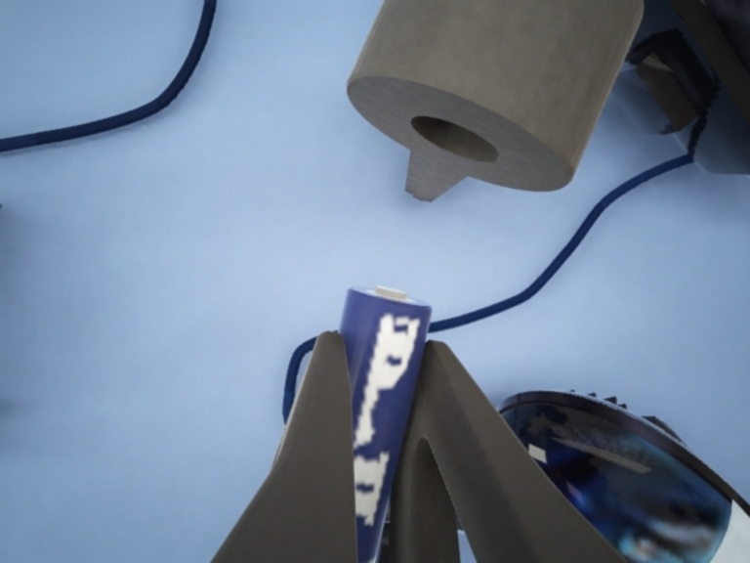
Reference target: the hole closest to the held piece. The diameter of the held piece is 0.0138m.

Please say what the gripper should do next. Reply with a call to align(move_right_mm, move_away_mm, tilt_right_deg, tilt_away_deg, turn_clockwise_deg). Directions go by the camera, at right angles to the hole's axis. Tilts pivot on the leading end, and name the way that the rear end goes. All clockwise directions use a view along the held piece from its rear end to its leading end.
align(-0.4, -1.0, -11, -6, 0)
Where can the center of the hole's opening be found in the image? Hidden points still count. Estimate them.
(454, 140)
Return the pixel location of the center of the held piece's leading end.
(391, 289)
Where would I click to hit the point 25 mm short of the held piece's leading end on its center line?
(358, 440)
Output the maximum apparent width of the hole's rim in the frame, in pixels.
96 px
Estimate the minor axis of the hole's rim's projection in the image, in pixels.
28 px
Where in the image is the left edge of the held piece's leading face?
(348, 280)
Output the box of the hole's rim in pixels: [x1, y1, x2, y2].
[410, 116, 499, 162]
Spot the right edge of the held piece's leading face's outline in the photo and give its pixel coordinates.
(435, 299)
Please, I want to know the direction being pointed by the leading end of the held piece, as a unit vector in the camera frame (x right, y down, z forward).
[0.21, -0.97, -0.08]
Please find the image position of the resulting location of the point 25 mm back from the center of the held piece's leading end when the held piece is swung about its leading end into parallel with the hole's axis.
(327, 435)
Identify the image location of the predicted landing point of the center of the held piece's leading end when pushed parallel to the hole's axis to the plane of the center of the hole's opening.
(456, 142)
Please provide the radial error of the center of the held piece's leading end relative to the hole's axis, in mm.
1.1 mm
